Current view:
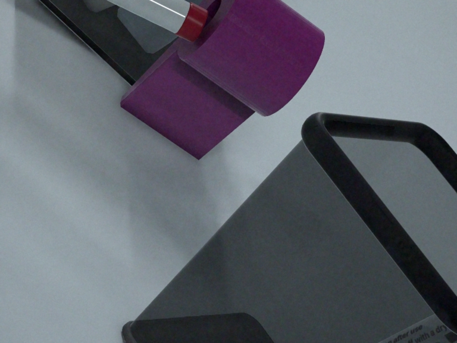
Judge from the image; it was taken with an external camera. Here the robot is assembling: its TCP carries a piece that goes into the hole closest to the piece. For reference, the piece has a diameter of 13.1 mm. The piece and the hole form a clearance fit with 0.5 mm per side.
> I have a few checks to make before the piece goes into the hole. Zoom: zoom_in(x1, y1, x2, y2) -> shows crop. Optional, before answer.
zoom_in(130, 0, 250, 120)
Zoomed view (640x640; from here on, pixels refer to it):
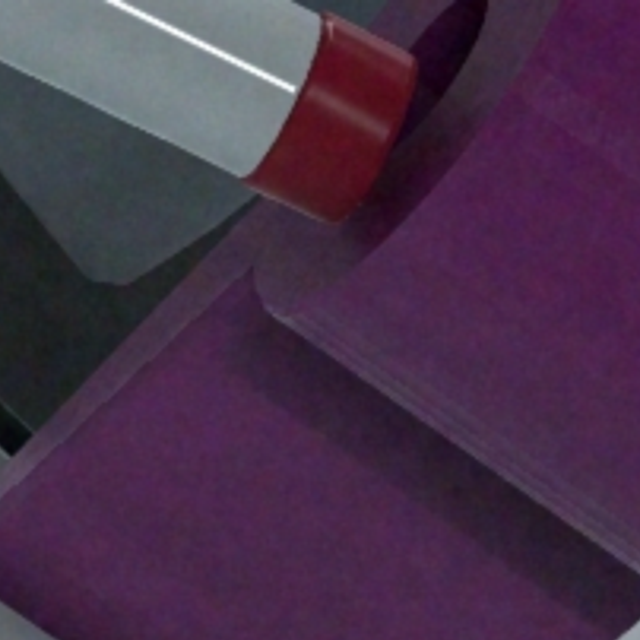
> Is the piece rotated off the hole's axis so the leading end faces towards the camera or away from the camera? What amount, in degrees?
towards, 5°
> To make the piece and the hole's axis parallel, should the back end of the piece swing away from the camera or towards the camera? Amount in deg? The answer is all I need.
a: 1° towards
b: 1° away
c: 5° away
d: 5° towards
d
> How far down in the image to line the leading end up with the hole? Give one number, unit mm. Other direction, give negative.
-5.8
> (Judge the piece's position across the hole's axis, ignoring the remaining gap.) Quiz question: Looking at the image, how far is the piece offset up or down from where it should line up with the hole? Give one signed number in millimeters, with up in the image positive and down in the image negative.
-5.8 mm
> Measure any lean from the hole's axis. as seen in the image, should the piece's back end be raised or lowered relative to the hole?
it should be raised.
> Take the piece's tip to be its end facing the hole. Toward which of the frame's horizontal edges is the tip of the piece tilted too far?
Toward the top edge
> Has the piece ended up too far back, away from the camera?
No
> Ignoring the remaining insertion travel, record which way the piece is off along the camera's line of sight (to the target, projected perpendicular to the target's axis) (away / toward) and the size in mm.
Toward, 6.9 mm
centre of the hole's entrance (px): (424, 74)
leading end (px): (375, 142)
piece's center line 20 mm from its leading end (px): (116, 16)
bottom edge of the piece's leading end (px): (334, 227)
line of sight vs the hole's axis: 74°
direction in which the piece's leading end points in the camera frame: [0.88, 0.41, 0.24]
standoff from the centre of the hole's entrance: 1.9 mm
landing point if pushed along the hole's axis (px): (397, 158)
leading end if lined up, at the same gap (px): (402, 58)
